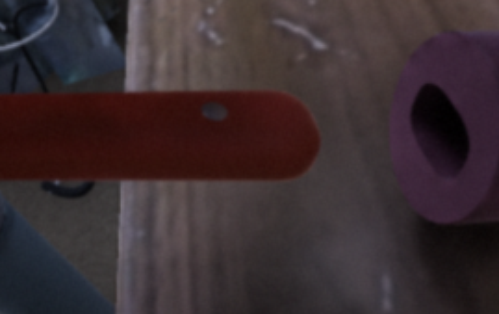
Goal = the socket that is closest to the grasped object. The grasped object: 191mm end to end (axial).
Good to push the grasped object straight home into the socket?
Not yet. Tilt the grasped object's rear end 2.4 degrees down in the image, pivoting on its leading end. Move the grasped object 1.6 mm closer to the camera. Then slide it straight in.
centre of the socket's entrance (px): (437, 130)
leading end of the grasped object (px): (313, 134)
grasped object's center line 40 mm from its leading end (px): (76, 134)
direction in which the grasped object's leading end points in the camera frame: [0.96, -0.04, 0.27]
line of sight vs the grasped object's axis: 64.7 degrees
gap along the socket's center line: 23.0 mm
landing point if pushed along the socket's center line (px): (432, 129)
